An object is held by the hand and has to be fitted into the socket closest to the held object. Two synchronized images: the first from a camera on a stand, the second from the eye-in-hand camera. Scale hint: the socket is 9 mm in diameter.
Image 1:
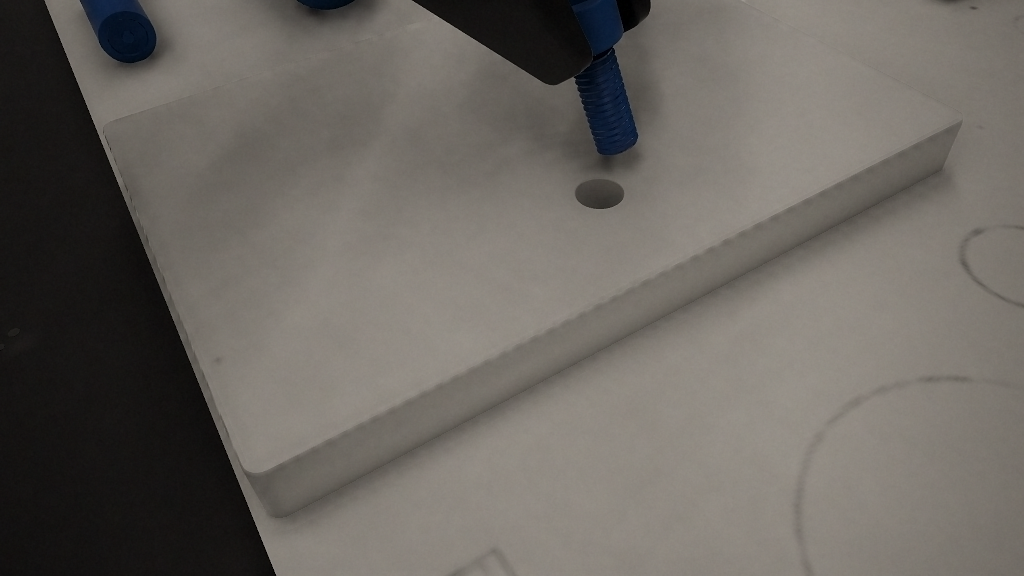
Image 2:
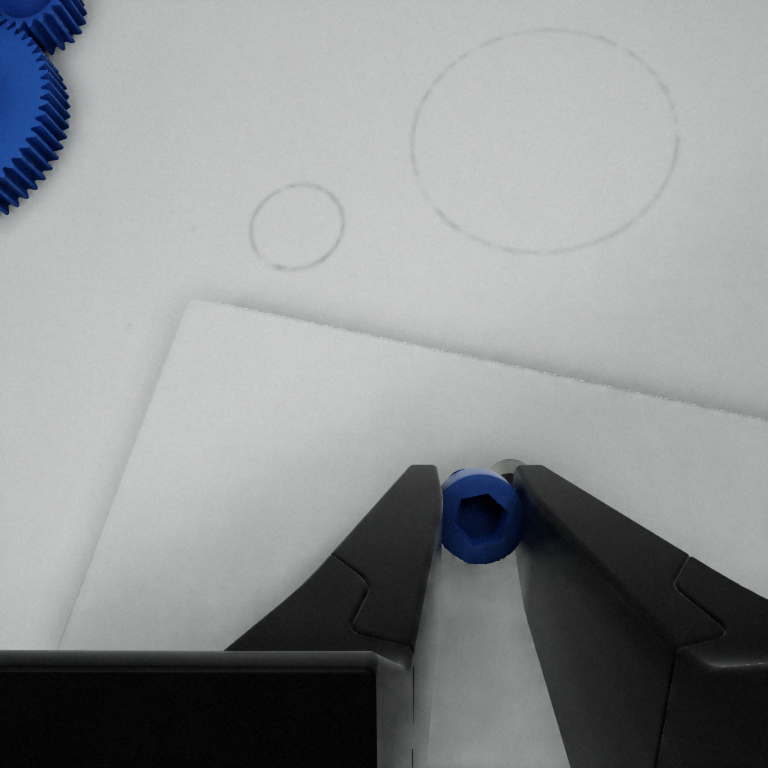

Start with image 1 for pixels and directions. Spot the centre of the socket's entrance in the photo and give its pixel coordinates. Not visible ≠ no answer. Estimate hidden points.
[599, 192]

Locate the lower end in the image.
[617, 144]

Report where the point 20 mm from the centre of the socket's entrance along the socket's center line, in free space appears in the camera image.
[603, 99]

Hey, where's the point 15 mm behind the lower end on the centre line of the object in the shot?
[596, 72]

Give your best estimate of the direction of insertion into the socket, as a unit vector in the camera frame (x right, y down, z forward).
[0.05, 0.70, 0.71]

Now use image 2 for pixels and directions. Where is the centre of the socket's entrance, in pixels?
[510, 483]

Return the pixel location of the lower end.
[466, 491]

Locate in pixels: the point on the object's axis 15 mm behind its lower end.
[472, 504]

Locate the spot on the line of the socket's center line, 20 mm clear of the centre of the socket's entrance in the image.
[512, 462]

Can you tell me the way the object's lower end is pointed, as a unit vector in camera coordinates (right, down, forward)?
[0.04, 0.01, 1.00]

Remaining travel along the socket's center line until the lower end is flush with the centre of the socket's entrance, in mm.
5.5 mm

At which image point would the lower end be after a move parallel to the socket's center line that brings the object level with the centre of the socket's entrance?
[467, 495]

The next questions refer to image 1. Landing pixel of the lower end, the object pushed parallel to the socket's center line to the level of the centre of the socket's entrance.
[616, 168]

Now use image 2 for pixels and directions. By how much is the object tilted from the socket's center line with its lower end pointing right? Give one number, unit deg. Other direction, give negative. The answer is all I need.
-6

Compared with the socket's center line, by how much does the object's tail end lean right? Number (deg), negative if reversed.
6

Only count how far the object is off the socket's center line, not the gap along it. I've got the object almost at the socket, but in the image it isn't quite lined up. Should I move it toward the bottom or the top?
top

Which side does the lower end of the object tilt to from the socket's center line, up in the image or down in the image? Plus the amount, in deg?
17 degrees up

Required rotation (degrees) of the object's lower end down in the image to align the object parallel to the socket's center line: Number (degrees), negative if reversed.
17
